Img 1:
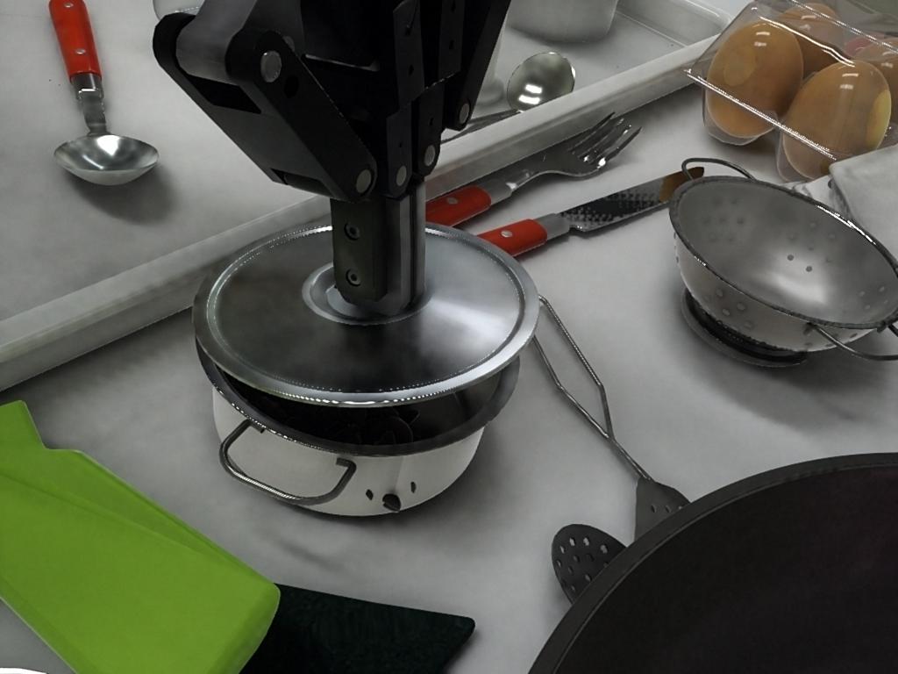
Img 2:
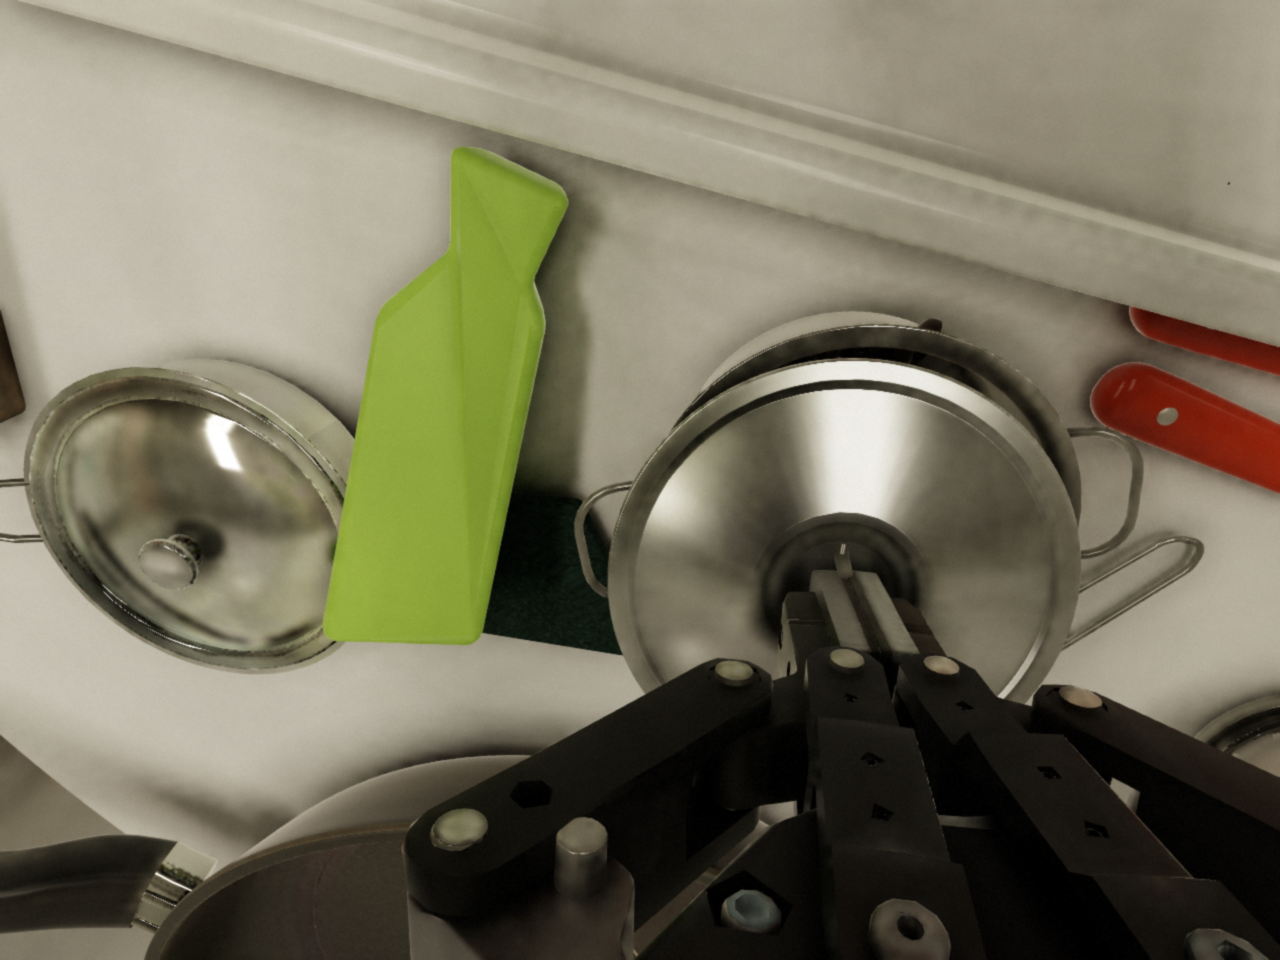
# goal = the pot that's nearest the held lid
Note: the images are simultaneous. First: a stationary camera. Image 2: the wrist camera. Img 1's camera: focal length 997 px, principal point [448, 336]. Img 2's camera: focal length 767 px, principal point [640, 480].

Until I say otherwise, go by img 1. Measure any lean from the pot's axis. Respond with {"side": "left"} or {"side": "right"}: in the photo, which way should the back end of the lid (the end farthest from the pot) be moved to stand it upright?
{"side": "right"}

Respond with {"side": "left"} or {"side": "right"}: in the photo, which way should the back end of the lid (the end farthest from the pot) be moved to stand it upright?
{"side": "right"}

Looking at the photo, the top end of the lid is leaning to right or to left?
left

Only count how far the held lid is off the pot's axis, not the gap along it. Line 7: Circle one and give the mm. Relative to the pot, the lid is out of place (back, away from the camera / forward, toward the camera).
Forward, toward the camera, 6.9 mm

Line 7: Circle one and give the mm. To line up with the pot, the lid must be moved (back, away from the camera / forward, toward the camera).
Back, away from the camera, 6.9 mm

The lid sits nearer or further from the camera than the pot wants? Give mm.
Nearer, 6.9 mm.

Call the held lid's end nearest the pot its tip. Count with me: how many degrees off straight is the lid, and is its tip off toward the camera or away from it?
6 degrees, toward the camera.

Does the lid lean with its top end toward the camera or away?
away
